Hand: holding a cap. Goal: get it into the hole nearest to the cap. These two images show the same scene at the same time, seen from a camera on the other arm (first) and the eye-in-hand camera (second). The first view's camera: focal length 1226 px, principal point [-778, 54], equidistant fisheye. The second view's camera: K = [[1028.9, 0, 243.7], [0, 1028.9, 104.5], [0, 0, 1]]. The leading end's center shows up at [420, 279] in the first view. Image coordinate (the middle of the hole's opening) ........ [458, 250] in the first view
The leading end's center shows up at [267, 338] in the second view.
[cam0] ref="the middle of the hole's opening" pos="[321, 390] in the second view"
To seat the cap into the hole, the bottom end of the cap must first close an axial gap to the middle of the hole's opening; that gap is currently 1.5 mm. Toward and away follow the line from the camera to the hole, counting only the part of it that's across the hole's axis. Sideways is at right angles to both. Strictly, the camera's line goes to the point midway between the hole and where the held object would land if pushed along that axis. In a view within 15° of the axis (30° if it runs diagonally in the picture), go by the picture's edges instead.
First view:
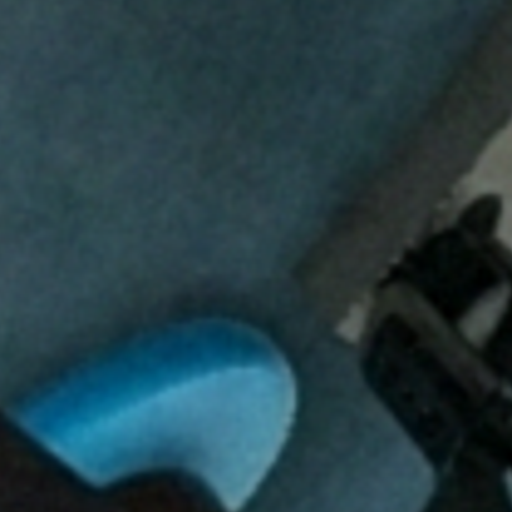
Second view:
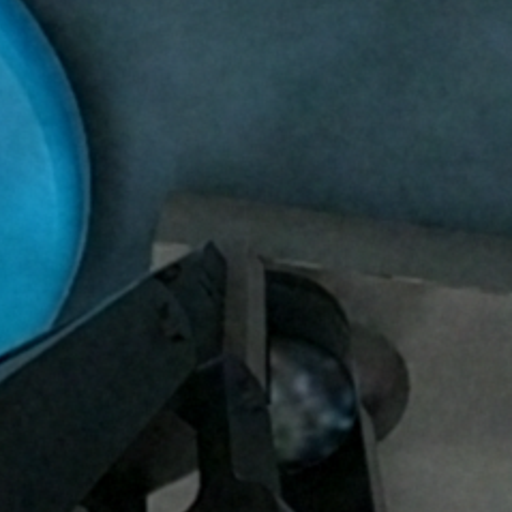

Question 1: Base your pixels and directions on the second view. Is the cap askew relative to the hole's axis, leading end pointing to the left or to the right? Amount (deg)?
left, 2°
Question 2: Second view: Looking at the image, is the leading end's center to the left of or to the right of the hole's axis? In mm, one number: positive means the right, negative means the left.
-10.3
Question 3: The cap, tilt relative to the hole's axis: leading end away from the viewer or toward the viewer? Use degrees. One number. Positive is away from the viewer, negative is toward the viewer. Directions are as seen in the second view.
-1
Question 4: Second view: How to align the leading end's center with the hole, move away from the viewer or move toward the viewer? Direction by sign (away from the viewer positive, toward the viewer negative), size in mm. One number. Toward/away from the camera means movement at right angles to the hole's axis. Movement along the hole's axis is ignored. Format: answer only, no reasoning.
11.9
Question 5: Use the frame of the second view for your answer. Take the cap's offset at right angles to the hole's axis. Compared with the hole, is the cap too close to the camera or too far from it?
Too close
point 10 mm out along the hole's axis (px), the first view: [482, 279]
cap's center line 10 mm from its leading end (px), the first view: [446, 308]
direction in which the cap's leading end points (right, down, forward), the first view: [-0.04, -0.52, 0.85]
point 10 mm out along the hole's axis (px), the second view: [320, 427]
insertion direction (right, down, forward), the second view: [0.08, -0.40, 0.91]
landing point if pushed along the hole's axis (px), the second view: [267, 333]
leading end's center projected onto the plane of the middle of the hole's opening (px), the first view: [417, 274]
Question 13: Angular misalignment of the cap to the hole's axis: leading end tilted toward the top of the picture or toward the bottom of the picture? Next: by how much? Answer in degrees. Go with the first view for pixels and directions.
down, 2°
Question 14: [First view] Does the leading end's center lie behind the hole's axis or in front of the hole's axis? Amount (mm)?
in front, 11.2 mm
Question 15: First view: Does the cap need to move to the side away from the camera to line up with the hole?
Yes
